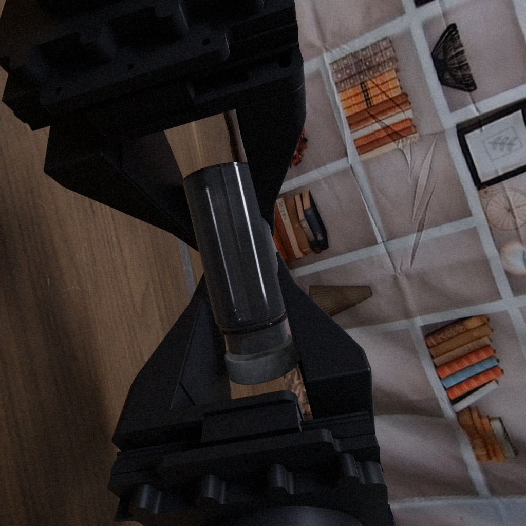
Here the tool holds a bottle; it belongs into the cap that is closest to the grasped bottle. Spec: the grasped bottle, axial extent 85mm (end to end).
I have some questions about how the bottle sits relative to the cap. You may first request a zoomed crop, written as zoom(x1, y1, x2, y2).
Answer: zoom(170, 100, 440, 370)
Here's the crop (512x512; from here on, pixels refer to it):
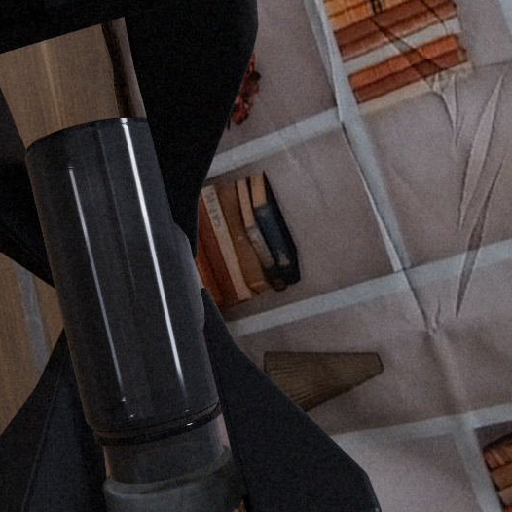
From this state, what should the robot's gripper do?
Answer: Shift the bottle 2 mm toward the viewer. Then push it straight in.
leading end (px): [167, 460]
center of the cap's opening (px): [168, 467]
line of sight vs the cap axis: 72.8°
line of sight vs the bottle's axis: 73.7°
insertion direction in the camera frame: [0.24, 0.97, 0.05]
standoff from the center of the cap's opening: 1 mm
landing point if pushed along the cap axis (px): [168, 464]
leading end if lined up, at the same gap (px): [167, 463]
